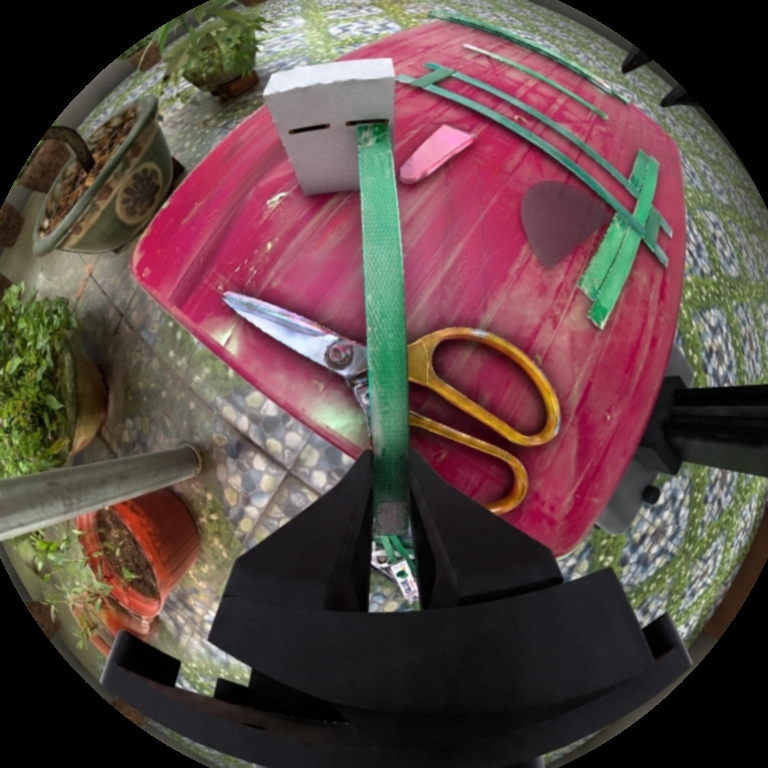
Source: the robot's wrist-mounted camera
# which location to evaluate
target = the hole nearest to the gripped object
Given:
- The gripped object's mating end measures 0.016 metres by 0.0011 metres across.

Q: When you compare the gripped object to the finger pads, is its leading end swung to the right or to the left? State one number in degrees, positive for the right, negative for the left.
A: -1
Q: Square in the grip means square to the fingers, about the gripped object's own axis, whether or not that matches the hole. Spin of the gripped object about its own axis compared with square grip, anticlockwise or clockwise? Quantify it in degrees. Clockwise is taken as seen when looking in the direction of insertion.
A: 1° clockwise
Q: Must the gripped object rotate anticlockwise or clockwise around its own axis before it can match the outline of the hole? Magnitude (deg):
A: 1° anticlockwise
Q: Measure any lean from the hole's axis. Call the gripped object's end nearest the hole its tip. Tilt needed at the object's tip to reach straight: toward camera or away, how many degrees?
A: Away, 7°
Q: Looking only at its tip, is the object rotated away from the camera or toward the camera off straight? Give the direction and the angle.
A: Toward the camera, 7°
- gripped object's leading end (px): (372, 124)
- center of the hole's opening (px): (367, 122)
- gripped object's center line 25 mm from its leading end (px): (374, 157)
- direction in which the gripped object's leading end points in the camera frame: [-0.05, -1.00, -0.08]
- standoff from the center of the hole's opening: 1 mm
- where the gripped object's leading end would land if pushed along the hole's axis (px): (372, 122)
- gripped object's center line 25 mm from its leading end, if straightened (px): (373, 153)
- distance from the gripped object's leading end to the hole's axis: 3 mm
